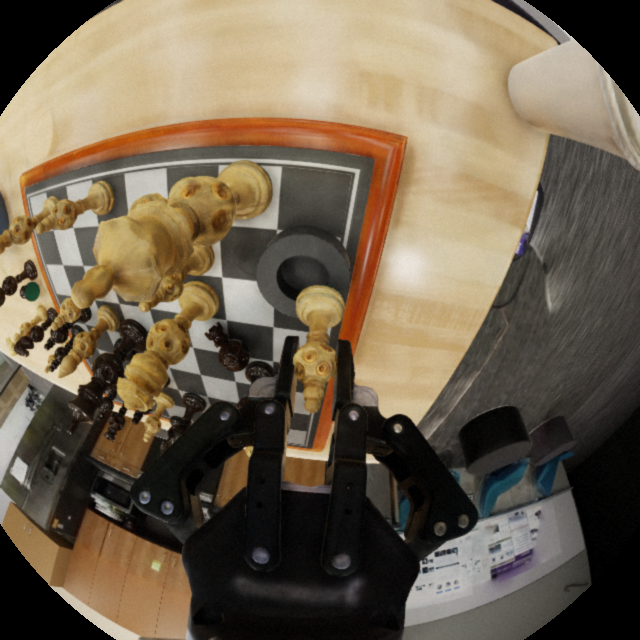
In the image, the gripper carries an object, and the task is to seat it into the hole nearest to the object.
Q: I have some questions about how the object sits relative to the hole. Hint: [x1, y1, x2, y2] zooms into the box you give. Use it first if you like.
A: [170, 220, 400, 450]
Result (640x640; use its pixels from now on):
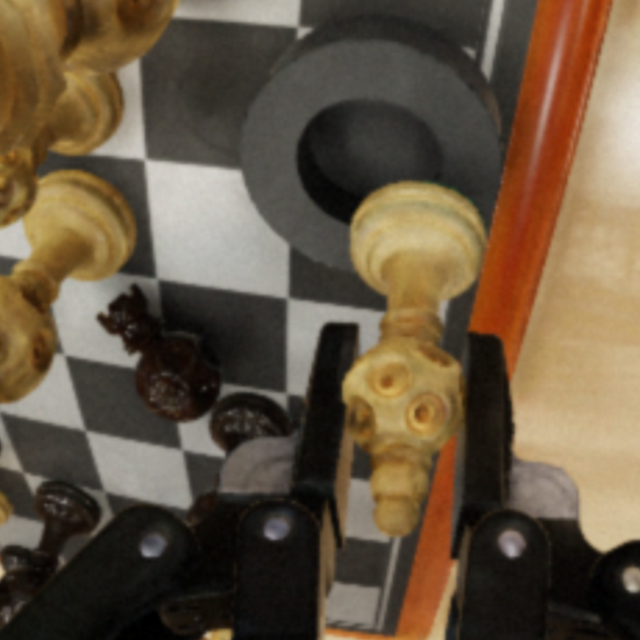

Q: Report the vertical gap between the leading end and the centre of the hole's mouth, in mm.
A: 9.7 mm

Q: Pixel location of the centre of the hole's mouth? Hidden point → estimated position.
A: (368, 167)

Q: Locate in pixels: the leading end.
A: (418, 232)

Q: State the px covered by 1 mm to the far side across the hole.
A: 4.0

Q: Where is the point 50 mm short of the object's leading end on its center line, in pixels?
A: (402, 434)

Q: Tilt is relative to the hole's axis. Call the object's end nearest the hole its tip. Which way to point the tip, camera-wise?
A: Away from the camera.

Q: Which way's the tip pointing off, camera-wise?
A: Toward the camera.

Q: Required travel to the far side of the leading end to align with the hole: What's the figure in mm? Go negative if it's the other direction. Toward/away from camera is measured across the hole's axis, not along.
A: -7.9

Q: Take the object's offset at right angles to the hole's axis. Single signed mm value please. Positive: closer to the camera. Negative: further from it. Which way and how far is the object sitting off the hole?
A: -7.9

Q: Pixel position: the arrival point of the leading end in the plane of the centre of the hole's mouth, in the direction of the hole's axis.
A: (420, 208)

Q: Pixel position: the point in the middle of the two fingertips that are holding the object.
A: (410, 360)

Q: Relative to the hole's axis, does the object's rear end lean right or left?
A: right

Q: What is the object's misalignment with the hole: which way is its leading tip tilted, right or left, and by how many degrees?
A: Left, 2 degrees
